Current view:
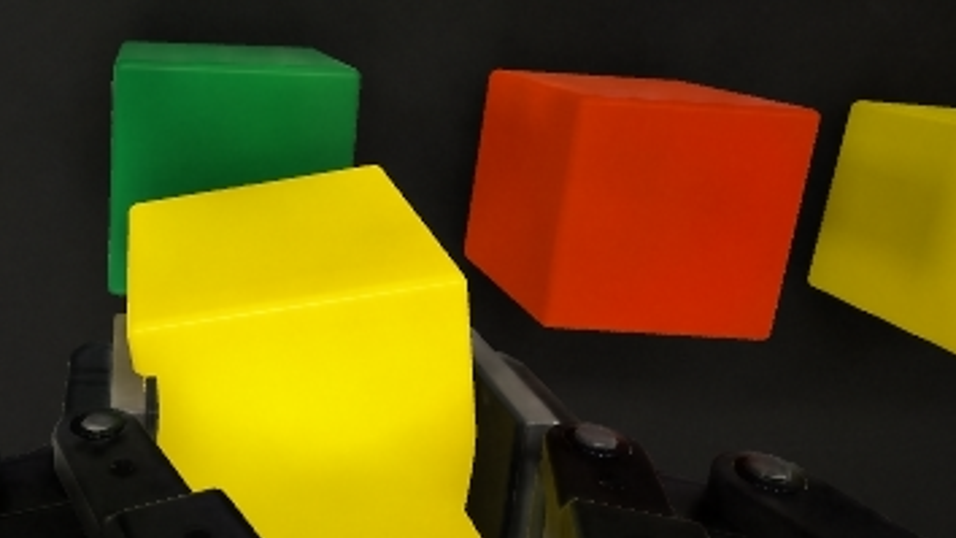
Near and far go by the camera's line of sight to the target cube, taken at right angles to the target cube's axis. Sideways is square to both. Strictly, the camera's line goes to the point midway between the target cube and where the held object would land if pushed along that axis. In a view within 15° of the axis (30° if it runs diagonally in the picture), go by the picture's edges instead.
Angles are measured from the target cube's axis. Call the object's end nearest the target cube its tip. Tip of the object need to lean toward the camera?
No
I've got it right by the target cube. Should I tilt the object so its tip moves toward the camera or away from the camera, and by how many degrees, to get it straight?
Tip away from the camera, 6°
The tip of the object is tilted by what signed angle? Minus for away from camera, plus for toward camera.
+6°
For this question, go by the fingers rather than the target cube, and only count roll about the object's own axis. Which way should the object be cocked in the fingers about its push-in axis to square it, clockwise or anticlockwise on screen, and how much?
clockwise, 12°
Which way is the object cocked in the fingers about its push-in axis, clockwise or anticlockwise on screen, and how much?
anticlockwise, 12°
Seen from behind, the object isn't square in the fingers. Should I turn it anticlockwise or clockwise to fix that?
clockwise
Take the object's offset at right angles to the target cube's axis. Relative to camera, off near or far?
Far
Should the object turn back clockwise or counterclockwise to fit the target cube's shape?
clockwise
